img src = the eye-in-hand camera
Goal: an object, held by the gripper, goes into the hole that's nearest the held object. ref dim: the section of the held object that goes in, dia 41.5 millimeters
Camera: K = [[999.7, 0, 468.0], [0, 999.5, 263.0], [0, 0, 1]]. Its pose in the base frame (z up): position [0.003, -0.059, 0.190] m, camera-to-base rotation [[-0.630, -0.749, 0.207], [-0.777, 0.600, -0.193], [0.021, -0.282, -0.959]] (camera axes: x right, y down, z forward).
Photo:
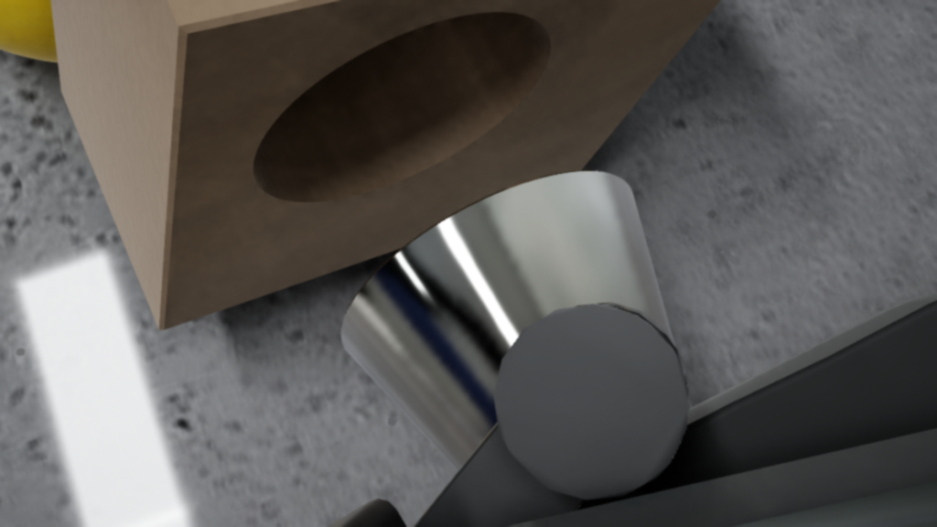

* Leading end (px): (490, 274)
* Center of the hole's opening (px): (406, 116)
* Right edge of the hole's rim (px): (550, 42)
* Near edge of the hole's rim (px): (371, 48)
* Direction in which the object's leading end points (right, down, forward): [-0.44, -0.80, 0.40]
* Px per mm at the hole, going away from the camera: 3.0
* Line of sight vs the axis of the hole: 67 degrees
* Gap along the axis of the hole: 24.5 mm
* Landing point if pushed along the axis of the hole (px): (409, 115)
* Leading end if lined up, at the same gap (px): (487, 275)

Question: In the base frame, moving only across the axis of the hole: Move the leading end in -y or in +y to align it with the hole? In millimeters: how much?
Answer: +y, 0.5 mm

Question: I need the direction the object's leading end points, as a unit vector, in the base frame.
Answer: [0.96, -0.22, -0.16]

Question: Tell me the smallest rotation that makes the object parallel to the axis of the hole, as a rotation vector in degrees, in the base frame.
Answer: [-2, -9, 0]

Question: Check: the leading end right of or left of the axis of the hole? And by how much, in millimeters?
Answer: Right, 0.4 mm

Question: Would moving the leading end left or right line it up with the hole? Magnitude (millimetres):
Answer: Left, 0.4 mm

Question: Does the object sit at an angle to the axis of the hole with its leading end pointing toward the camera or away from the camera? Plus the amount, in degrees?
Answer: Away, 9 degrees
